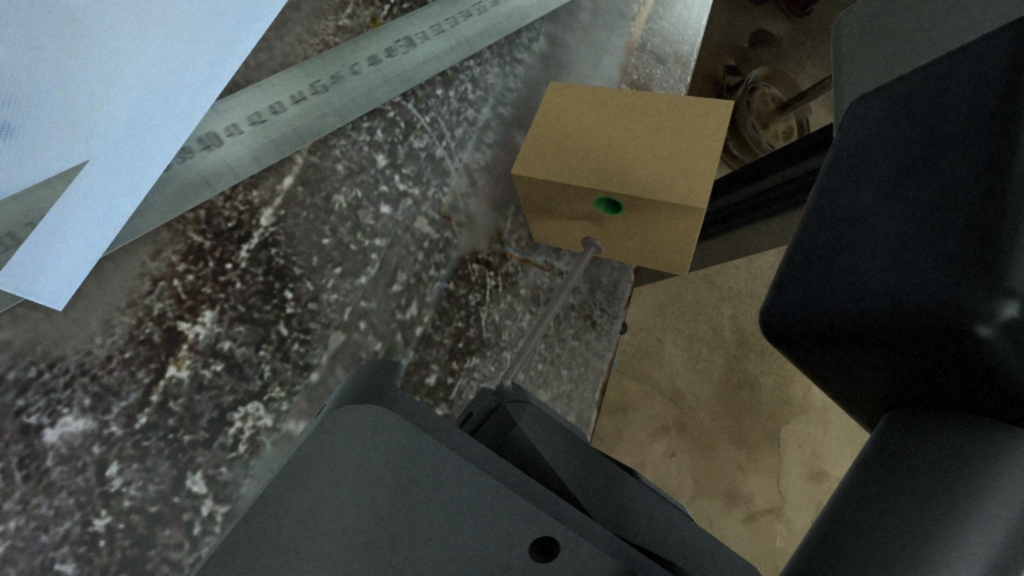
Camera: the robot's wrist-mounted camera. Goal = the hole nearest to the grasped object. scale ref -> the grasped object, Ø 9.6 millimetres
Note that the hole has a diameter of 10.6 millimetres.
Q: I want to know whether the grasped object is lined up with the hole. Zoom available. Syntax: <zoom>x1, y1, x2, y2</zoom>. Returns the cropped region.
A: <zoom>520, 190, 700, 370</zoom>
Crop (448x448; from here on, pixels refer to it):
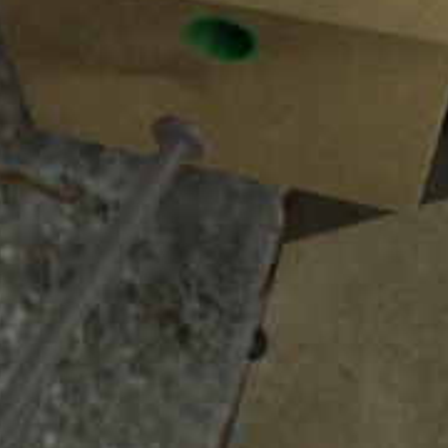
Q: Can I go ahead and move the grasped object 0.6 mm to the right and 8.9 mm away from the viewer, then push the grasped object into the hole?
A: Not yet. That move goes the wrong way. Tilt the grasped object's rear end 12° to the right, pivoting on its leading end. Shift the grasped object 0.6 mm to the right and 8.9 mm toward the viewer. Then push it straight in.
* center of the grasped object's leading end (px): (186, 130)
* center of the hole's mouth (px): (221, 39)
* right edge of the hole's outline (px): (254, 49)
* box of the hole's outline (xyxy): [189, 19, 254, 58]
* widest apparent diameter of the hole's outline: 68 px
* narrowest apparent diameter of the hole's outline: 36 px
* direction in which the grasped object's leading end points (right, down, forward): [0.53, -0.79, 0.31]
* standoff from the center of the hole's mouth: 12.3 mm
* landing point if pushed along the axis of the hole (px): (208, 66)
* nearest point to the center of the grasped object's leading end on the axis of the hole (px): (198, 106)
